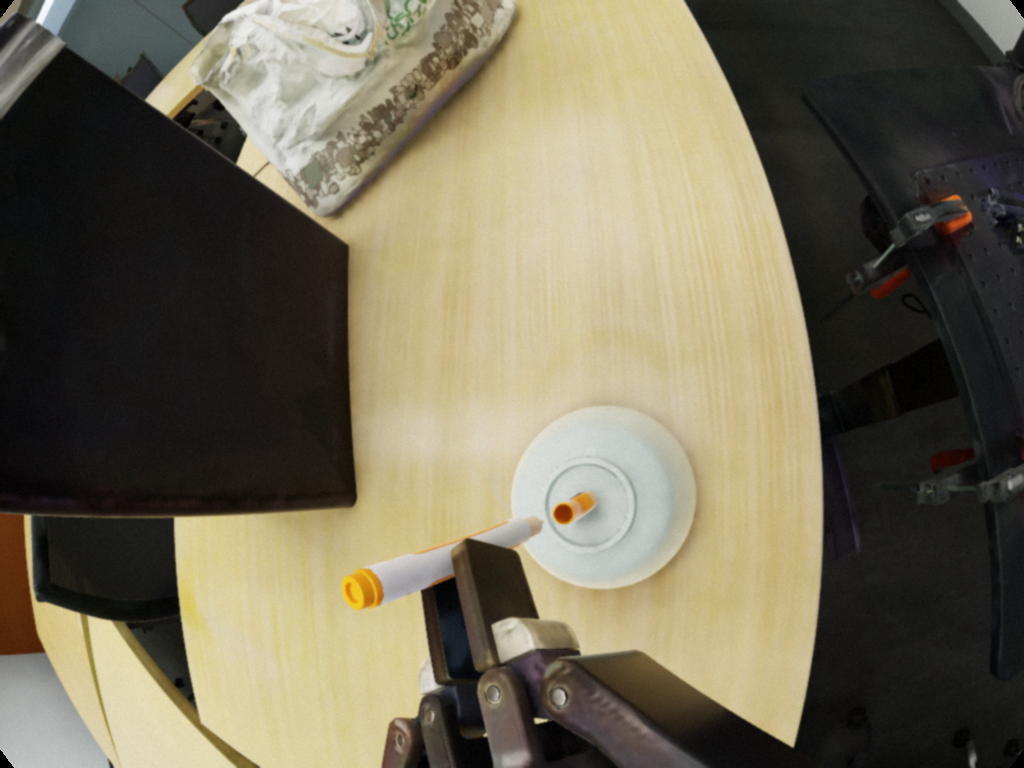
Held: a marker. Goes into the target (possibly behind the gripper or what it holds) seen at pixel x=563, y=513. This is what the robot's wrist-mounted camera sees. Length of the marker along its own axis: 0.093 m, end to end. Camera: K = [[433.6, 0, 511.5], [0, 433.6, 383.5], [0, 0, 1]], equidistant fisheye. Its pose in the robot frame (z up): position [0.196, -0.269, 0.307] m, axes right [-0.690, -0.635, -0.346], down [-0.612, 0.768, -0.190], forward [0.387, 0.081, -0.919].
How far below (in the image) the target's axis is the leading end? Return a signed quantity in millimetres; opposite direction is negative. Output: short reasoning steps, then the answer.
Leading end at [542, 521], target at [563, 513]
Gap along the axis ≈ 27.4 mm
Pushed straight in, it lands at [558, 515]
Its miss has a component of 1.4 px toward the bottom of the picture
Scale that way ≈ 2.14 px/mm
Offset = 1.4 / 2.14 = 0.7 mm
Answer: 0.7
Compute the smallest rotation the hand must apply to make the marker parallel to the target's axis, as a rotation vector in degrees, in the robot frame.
[13, -4, 0]
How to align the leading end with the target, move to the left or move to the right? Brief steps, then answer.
Leading end at [542, 521], target at [563, 513]
Gap along the axis ≈ 27.4 mm
Pushed straight in, it lands at [558, 515]
Its miss has a component of 4.5 px to the left
Scale that way ≈ 2.11 px/mm
Offset = 4.5 / 2.11 = 2.1 mm
Answer: right
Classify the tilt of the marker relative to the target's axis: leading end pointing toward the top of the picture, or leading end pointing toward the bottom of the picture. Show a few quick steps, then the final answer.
Leading end at [542, 521]
50 mm back along its center line: [465, 554]
If it were straight, that would be at [494, 539]
The difference has a component of 18.3 px toward the bottom of the picture
At about 3.22 px/mm, that's 18.3 / 3.22 = 5.7 mm
Its rear end leans asin(5.7 / 50) = 7° that way, so its leading end points toward the top of the picture
Answer: up
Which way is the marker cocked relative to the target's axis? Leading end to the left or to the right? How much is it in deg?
right, 12 degrees
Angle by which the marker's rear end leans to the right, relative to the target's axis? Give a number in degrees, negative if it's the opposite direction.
-12
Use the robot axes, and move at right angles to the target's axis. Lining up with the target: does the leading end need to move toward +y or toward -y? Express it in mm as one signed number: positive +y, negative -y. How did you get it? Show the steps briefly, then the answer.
Move to the right ≈ 2.1 mm, along [-0.74, -0.68, 0.00]
Move toward the bottom of the picture ≈ -0.7 mm, along [-0.68, 0.74, 0.00]
y: 2.1 × -0.68 + -0.7 × 0.74 = -1.9 mm
Answer: -1.9
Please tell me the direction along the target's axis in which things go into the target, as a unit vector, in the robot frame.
[0.00, 0.00, -1.00]
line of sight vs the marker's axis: 31 degrees
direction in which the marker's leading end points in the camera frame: [0.53, 0.06, 0.85]
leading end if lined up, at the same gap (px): [547, 520]
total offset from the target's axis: 2.2 mm
